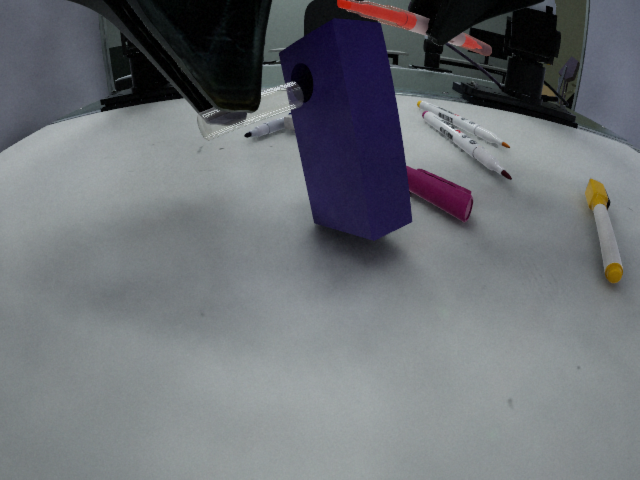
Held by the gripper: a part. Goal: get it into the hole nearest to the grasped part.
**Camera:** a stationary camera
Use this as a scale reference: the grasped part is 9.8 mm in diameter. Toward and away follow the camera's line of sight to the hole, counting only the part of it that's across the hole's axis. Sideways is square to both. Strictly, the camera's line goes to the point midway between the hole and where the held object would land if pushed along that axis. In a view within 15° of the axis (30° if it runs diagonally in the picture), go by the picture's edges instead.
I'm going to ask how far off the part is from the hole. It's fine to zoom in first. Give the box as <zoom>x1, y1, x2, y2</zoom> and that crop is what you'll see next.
<zoom>200, 40, 350, 190</zoom>
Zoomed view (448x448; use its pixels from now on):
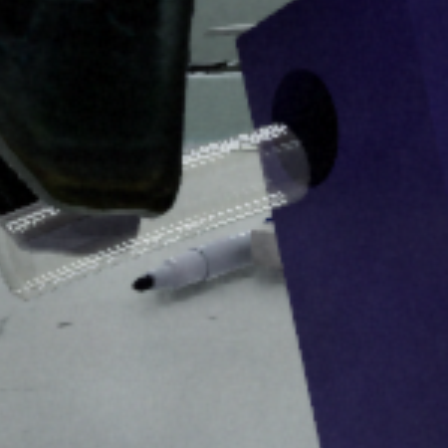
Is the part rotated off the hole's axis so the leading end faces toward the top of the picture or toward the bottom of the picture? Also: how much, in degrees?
7.6 deg up
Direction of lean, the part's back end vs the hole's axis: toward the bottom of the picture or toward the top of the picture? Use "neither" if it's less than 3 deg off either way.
down
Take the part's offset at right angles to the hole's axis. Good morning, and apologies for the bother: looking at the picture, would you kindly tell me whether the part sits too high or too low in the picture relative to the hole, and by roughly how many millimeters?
Too low, by 3.9 mm
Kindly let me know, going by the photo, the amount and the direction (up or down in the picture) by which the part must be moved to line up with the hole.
Up, 3.9 mm
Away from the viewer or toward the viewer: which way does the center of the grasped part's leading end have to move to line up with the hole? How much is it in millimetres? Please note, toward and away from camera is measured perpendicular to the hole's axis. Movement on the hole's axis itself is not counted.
2.2 mm toward
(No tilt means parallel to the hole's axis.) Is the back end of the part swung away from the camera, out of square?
No
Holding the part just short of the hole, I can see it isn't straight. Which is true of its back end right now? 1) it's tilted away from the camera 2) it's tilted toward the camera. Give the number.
2
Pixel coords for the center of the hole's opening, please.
[303, 128]
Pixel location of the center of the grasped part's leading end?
[283, 163]
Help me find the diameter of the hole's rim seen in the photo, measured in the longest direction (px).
119
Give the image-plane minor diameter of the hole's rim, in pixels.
66
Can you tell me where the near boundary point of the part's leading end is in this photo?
[307, 160]
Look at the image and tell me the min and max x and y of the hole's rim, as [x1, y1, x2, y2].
[271, 68, 338, 187]
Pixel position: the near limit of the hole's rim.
[338, 123]
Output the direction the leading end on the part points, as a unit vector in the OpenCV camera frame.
[0.76, -0.48, 0.44]
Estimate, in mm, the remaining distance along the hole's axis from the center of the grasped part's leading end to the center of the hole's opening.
1.9 mm
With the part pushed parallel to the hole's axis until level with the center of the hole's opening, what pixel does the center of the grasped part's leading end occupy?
[297, 161]
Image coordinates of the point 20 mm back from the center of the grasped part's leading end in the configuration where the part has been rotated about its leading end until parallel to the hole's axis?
[124, 189]
